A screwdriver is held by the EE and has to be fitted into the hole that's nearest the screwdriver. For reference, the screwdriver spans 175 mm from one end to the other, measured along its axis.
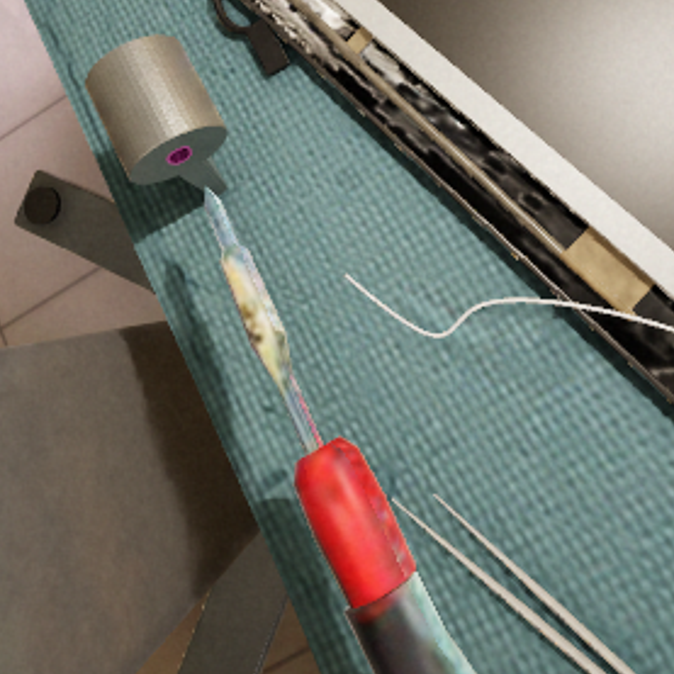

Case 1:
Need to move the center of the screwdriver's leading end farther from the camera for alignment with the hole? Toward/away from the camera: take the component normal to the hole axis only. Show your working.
Leading end at (205, 188), hole at (180, 155)
Gap along the axis ≈ 10.7 mm
Pushed straight in, it lands at (189, 156)
Its miss has a component of 4.5 px farther from the camera
Scale that way ≈ 1.18 px/mm
Offset = 4.5 / 1.18 = 3.8 mm
Final answer: No
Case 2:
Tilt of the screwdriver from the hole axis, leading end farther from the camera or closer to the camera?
Farther
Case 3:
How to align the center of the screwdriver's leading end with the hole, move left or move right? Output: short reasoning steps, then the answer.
Leading end at (205, 188), hole at (180, 155)
Gap along the axis ≈ 10.7 mm
Pushed straight in, it lands at (189, 156)
Its miss has a component of 7.8 px right
Scale that way ≈ 3.55 px/mm
Offset = 7.8 / 3.55 = 2.2 mm
Final answer: Left
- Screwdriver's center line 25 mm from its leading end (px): (244, 265)
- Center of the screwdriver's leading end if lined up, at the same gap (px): (196, 188)
